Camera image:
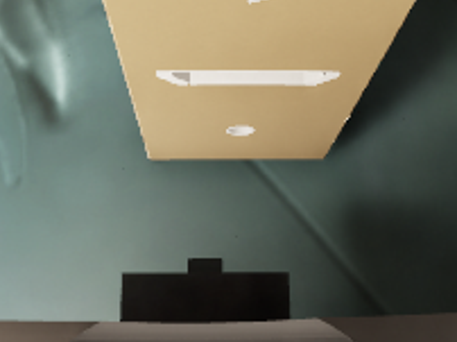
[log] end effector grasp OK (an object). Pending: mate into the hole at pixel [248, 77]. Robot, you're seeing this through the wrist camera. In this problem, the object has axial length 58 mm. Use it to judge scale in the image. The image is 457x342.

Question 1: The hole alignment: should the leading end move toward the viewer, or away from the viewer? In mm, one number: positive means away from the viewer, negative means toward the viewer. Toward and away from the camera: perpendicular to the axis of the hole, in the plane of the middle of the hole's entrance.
9

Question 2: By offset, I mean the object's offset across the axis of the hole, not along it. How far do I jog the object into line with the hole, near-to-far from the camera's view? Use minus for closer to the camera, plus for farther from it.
+9 mm

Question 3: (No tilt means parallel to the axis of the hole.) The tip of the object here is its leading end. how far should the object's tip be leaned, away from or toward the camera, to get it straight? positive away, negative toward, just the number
-10°

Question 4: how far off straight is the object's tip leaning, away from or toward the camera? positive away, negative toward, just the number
+10°

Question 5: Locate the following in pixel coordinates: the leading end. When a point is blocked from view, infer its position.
(205, 259)

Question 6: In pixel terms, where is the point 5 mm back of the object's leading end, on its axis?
(205, 287)

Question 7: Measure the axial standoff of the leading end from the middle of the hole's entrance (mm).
38 mm

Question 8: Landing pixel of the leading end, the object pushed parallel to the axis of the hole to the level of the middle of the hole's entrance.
(203, 59)

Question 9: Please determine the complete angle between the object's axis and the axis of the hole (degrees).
10°
